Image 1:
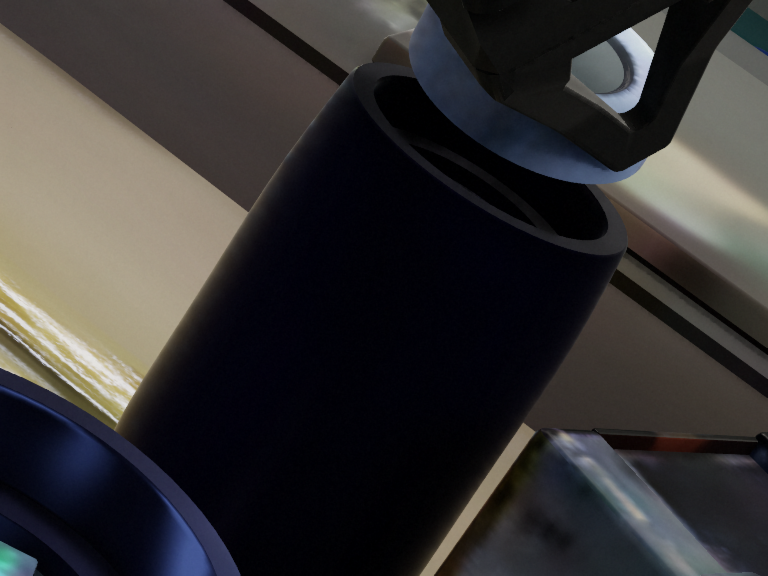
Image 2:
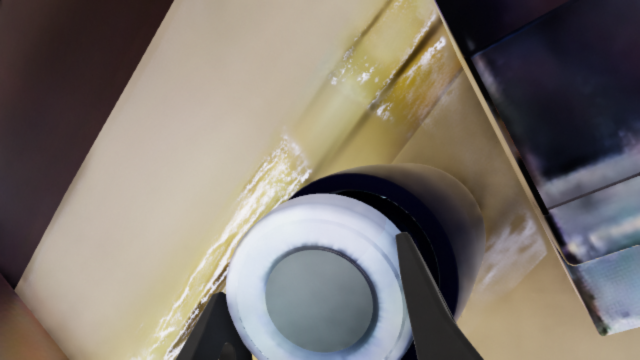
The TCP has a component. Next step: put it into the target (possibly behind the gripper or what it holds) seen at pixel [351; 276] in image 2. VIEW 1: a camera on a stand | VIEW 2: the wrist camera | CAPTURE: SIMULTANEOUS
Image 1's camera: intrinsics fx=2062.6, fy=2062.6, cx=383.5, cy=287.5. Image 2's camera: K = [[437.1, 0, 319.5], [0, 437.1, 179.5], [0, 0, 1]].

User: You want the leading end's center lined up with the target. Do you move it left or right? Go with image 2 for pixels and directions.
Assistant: right
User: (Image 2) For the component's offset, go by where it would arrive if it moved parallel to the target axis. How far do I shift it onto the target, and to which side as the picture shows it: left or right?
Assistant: 3.0 mm to the right
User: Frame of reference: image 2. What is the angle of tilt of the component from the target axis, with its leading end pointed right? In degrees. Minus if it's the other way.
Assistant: -11
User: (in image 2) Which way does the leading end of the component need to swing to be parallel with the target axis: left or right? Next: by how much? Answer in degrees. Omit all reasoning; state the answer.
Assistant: 11 degrees right
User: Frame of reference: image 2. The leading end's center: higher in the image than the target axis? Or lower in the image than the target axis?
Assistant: higher
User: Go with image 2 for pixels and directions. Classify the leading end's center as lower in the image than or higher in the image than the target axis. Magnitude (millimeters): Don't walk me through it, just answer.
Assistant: 1.3 mm higher
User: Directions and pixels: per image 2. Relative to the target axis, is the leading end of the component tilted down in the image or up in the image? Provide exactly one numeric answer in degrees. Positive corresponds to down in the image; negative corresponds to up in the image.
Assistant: -9
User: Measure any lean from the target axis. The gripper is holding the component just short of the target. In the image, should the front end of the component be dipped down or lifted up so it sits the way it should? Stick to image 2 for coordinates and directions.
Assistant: down
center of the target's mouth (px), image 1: (491, 155)
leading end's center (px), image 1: (529, 95)
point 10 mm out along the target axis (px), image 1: (515, 119)
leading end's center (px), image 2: (326, 282)
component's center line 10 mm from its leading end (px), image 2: (320, 295)
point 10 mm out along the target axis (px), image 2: (341, 282)
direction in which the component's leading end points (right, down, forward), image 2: [0.21, -0.19, 0.96]
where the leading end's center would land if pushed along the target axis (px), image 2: (343, 271)
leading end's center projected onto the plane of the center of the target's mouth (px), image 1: (492, 151)
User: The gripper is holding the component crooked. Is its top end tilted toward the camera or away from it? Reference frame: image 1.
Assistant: toward
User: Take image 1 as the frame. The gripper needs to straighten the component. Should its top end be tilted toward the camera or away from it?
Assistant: away
